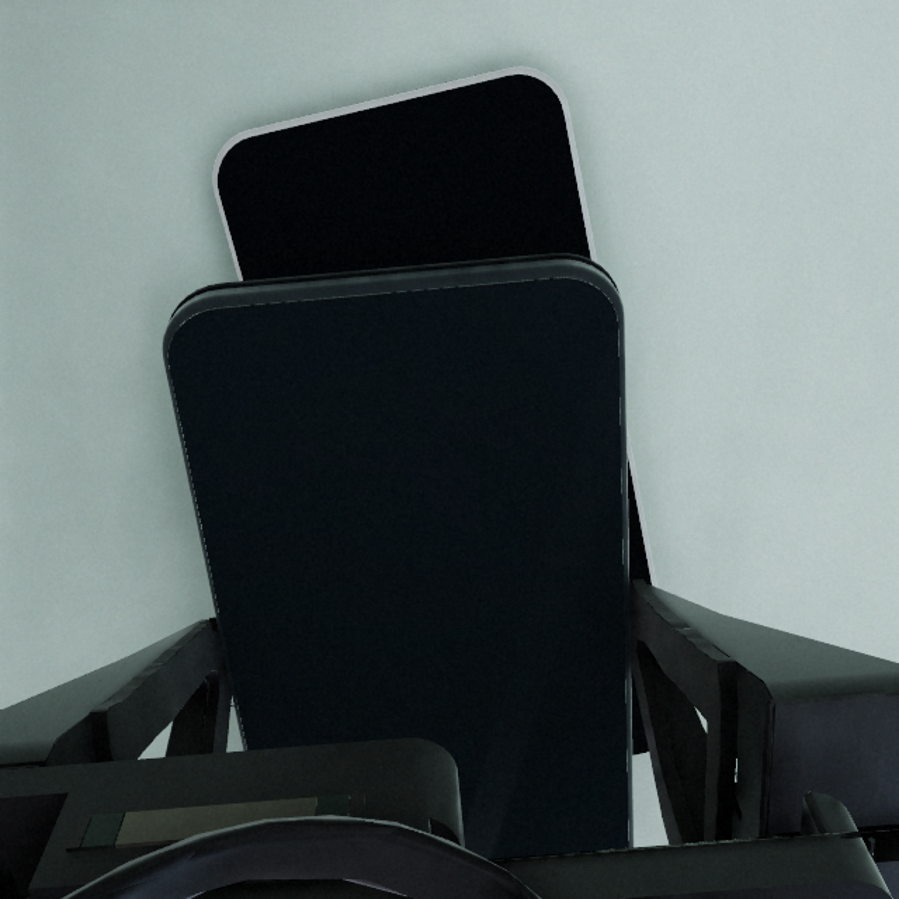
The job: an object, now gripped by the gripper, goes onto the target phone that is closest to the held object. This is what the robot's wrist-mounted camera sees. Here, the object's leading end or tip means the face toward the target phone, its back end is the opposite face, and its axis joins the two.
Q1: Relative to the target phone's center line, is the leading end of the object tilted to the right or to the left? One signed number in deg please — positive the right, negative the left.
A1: -1
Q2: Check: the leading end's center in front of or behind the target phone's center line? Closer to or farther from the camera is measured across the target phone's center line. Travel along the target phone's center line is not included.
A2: Behind
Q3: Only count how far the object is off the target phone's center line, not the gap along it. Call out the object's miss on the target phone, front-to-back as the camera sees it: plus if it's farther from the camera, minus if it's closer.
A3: +30.0 mm
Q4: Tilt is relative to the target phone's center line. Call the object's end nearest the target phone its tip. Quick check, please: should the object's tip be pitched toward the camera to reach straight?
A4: No
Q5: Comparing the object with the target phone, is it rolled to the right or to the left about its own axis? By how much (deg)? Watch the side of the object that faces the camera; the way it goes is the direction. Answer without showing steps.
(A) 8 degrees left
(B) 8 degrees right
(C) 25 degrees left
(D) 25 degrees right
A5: B
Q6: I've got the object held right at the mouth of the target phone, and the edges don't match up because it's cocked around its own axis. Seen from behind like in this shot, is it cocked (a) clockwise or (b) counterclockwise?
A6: a
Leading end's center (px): [428, 634]
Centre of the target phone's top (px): [464, 472]
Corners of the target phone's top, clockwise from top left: [203, 145], [556, 61], [684, 747], [388, 807]
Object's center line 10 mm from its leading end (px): [428, 663]
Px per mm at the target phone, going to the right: 4.8
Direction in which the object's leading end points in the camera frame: [-0.03, -0.40, 0.91]
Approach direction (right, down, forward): [-0.01, -0.28, 0.96]
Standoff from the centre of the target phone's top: 14.1 mm
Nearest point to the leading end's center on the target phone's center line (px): [466, 493]
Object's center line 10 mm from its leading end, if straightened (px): [427, 657]
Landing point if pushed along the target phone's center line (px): [428, 605]
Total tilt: 8 degrees
